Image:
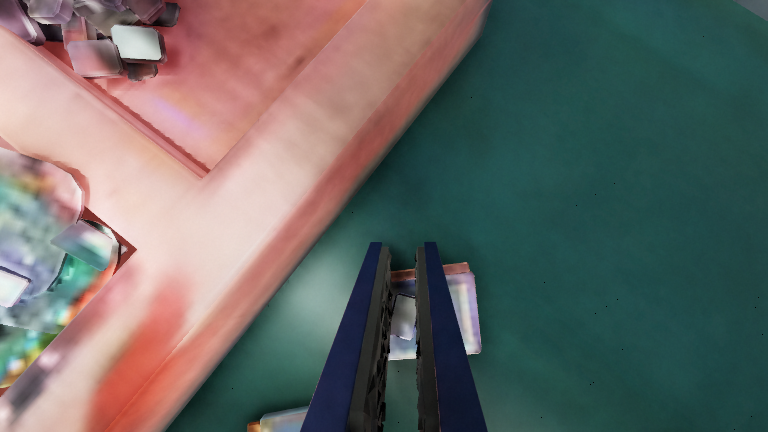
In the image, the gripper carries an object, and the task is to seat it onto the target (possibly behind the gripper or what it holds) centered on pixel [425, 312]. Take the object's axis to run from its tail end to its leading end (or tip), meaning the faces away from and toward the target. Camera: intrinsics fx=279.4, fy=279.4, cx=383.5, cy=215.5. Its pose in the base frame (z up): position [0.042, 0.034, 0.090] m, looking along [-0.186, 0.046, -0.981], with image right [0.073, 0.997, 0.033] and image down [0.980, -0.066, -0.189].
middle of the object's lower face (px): (404, 315)
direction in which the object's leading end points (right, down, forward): [0.10, 0.17, 0.98]
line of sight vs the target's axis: 13°
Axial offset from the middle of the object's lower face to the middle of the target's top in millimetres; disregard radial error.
Unclear when looking along the axis: about 1 to 13 mm. A look from the side would help.
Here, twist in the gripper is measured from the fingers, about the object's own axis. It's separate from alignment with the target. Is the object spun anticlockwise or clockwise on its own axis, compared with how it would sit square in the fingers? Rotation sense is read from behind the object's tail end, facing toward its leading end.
clockwise
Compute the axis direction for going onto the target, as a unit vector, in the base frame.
[0.00, 0.00, -1.00]
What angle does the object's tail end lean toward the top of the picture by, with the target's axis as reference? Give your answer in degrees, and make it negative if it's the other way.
-1
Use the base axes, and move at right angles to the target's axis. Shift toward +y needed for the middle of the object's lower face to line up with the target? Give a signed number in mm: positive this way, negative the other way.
8
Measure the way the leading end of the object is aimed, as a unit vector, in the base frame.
[-0.01, 0.13, -0.99]
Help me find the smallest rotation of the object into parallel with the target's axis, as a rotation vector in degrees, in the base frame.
[-8, -1, 0]
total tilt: 8°
